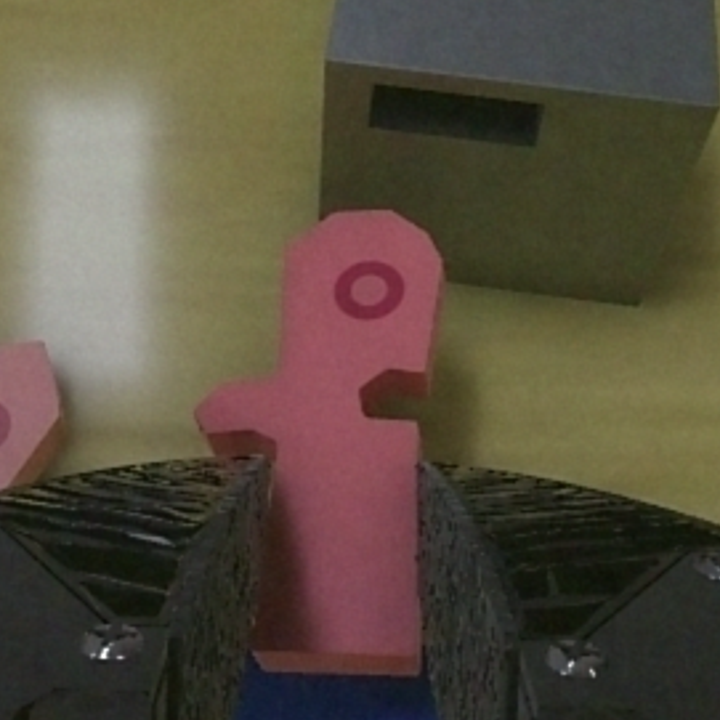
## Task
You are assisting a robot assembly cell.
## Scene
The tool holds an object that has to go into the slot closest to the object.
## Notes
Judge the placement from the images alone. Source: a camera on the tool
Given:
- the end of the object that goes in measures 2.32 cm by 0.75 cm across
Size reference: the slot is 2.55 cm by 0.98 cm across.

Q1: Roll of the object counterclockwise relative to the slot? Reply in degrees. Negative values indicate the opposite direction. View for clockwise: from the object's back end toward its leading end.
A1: 9
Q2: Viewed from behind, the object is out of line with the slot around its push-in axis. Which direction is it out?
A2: Counterclockwise
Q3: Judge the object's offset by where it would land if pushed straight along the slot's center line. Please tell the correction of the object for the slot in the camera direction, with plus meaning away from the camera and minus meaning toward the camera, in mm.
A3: -11.4 mm
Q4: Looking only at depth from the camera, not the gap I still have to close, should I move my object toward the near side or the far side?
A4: Toward the near side.
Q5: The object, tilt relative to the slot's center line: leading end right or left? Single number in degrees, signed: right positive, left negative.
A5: -3
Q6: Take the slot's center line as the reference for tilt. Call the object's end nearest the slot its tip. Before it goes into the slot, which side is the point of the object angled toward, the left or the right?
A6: It's angled toward the left.
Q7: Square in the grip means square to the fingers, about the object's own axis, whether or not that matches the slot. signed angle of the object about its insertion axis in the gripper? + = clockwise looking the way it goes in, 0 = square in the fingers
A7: -8°
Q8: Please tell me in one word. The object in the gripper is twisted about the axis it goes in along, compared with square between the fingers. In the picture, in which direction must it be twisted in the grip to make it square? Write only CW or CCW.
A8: CW
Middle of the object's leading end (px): [367, 224]
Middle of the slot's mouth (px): [454, 116]
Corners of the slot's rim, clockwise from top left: [371, 83], [545, 104], [534, 148], [367, 127]
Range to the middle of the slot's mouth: 19.4 cm
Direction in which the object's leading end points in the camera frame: [0.07, -0.79, 0.60]
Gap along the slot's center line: 1.34 cm
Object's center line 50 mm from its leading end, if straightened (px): [320, 536]
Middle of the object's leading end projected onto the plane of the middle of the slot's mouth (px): [377, 156]
